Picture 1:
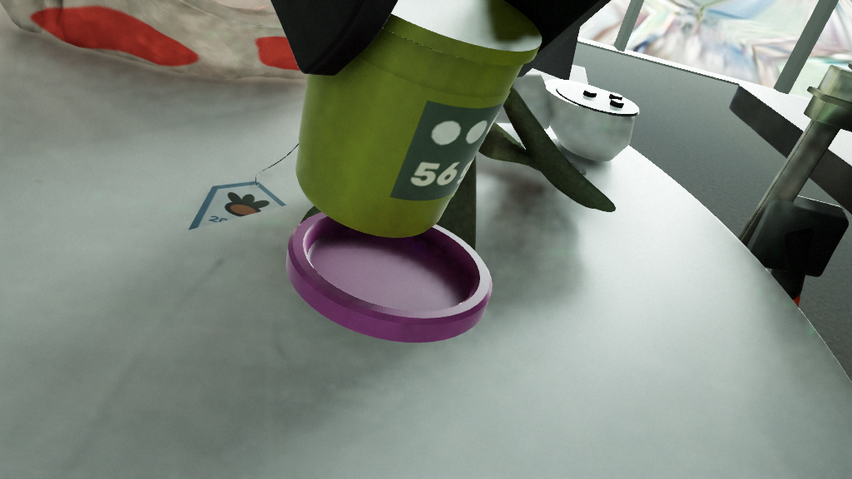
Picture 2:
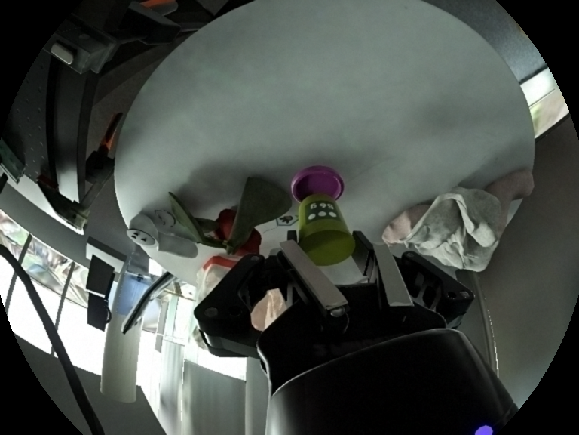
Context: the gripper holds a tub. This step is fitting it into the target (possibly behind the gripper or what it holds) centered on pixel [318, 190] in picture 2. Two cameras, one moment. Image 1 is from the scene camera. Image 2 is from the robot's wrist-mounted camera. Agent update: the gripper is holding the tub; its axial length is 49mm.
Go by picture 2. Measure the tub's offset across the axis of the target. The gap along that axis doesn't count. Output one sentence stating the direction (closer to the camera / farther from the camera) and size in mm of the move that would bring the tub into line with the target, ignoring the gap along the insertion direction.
Move it 13 mm closer to the camera.
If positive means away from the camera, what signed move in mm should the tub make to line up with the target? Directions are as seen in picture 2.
-13 mm
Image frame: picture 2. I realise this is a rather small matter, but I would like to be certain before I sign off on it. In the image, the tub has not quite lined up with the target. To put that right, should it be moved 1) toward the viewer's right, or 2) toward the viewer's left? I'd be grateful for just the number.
1
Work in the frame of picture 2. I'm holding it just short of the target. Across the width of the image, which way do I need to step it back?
To the right.
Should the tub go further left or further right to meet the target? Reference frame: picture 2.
right
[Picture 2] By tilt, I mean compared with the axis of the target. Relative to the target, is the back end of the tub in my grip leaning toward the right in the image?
Yes
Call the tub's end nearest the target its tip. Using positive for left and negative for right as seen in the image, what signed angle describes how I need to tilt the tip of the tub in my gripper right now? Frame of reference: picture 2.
-2°
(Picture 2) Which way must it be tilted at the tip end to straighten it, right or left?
right
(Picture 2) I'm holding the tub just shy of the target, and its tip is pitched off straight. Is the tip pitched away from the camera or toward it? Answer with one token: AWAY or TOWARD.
AWAY
